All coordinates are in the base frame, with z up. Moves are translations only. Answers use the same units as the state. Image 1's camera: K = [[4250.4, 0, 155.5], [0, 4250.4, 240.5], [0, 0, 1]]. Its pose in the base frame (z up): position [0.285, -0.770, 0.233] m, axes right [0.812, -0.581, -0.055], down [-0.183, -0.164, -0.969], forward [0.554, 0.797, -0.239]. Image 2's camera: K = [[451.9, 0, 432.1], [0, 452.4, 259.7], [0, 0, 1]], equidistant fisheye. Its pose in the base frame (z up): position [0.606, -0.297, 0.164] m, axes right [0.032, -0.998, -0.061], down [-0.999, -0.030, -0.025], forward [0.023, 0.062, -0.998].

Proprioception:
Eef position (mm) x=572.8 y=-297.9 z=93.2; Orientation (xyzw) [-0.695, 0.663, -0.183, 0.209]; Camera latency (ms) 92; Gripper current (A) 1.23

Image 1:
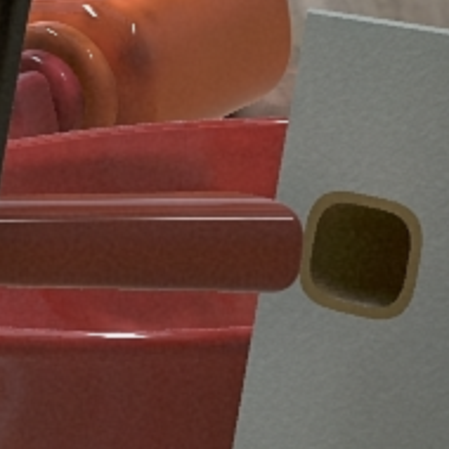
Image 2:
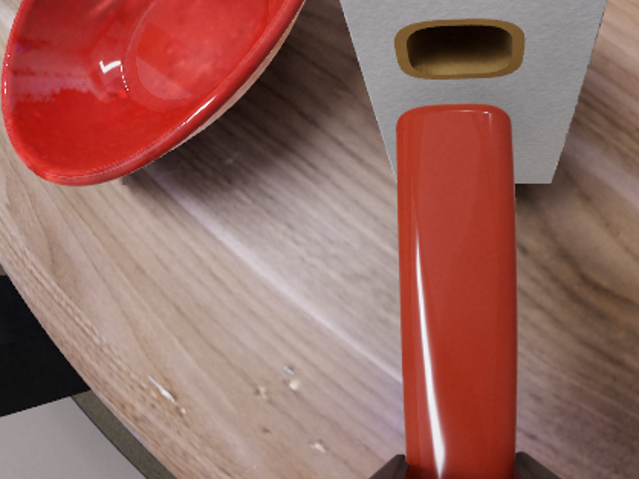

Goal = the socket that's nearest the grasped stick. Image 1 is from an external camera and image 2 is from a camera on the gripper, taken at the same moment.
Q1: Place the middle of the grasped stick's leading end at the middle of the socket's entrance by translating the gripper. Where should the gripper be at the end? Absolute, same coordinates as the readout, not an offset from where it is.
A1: x=588.1 y=-298.8 z=88.6
